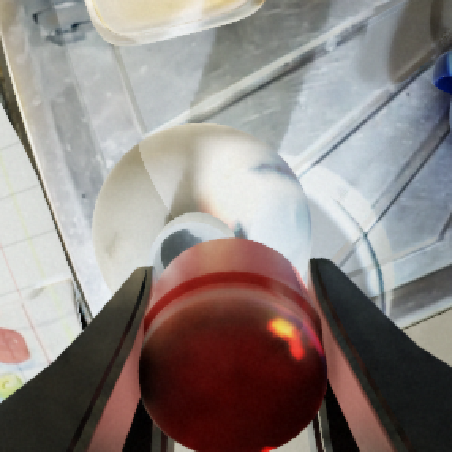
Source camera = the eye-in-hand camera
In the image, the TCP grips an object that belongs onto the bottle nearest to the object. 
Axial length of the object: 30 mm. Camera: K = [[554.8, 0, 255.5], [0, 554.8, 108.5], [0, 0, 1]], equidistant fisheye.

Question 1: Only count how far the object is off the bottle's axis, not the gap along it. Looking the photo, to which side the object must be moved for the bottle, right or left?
Left
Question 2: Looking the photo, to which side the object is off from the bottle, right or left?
Right
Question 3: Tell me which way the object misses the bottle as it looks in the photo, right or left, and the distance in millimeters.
Right, 9 millimeters
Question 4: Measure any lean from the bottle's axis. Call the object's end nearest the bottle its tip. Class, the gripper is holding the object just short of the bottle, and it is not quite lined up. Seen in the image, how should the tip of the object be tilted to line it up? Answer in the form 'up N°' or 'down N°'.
down 3°
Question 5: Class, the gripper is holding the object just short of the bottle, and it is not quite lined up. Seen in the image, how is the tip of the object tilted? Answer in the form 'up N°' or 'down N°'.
up 3°
